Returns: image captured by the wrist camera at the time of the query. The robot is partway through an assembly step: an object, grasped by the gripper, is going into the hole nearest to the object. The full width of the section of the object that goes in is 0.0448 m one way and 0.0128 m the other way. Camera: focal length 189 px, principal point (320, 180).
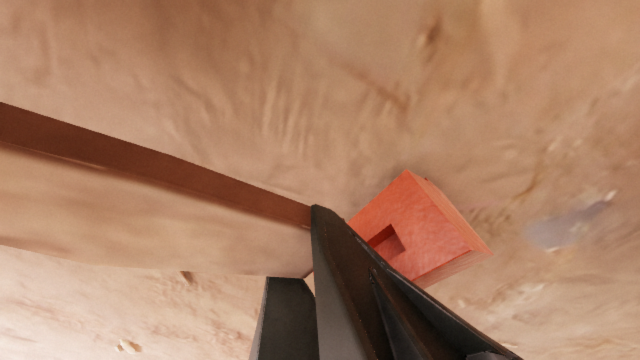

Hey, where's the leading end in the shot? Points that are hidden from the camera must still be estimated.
(324, 250)

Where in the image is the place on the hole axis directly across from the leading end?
(327, 251)

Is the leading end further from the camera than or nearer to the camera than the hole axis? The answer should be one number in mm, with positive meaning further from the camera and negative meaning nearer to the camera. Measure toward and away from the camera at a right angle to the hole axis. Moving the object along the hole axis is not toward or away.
3.6

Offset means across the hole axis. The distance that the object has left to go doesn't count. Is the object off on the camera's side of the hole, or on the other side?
the other side

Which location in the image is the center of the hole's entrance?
(368, 256)

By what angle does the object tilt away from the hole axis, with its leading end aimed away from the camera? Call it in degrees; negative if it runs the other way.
-3

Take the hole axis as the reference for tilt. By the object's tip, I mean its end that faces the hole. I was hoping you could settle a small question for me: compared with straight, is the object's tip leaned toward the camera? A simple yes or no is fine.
Yes

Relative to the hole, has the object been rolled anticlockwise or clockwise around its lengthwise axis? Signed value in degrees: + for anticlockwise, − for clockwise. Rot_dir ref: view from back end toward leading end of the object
1

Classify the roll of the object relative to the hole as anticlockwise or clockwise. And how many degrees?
1° anticlockwise

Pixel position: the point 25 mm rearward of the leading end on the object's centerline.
(283, 242)

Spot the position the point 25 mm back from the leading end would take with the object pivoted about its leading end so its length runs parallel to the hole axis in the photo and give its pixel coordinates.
(284, 245)

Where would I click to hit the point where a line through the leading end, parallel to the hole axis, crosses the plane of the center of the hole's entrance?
(364, 255)

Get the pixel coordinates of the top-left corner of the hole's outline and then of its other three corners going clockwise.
(341, 261), (390, 223), (405, 250), (348, 286)

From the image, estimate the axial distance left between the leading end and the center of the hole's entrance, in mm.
33.3

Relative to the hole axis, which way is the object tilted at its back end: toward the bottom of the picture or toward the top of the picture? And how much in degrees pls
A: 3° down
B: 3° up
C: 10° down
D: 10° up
B
